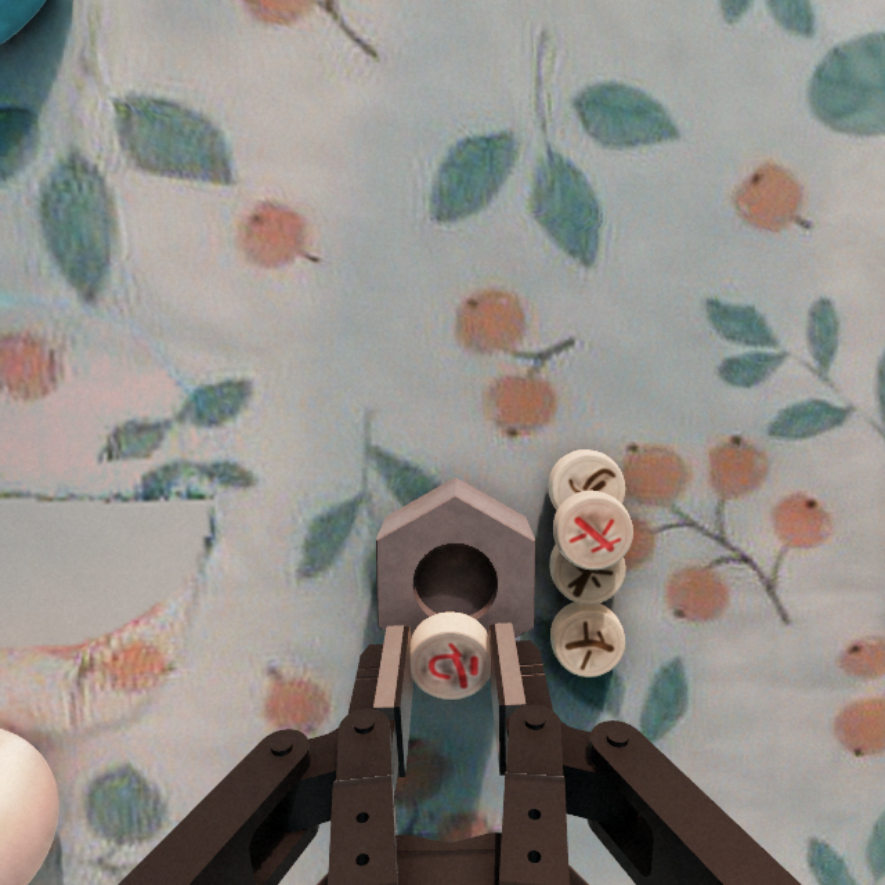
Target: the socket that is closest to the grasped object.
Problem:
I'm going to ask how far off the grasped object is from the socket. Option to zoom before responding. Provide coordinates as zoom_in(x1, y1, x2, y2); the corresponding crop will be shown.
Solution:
zoom_in(310, 470, 580, 740)
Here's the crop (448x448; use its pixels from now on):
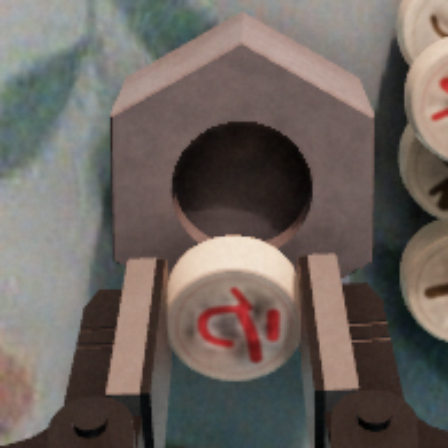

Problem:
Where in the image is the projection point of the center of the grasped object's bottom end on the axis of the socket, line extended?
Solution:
[241, 199]

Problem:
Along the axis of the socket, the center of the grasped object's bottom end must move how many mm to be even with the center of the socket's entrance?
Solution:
5 mm

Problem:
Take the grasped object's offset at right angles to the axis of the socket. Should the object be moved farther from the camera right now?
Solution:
No

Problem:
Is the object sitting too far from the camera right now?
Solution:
Yes

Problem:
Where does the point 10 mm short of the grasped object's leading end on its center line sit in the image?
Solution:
[233, 326]

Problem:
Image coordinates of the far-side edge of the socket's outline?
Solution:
[240, 257]

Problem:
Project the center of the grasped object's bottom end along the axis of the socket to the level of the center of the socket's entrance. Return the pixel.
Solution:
[234, 279]

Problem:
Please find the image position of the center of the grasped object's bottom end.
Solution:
[233, 291]

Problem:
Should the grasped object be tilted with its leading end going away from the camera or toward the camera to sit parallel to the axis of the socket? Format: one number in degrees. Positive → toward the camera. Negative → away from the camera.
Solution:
-12.2

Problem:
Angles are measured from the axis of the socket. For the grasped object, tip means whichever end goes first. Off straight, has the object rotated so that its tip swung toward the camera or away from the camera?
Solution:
Toward the camera

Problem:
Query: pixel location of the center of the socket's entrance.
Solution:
[241, 189]

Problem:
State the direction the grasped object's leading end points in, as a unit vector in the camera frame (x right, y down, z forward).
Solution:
[0.01, -0.34, 0.94]

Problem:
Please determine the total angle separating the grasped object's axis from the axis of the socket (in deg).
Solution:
12.2
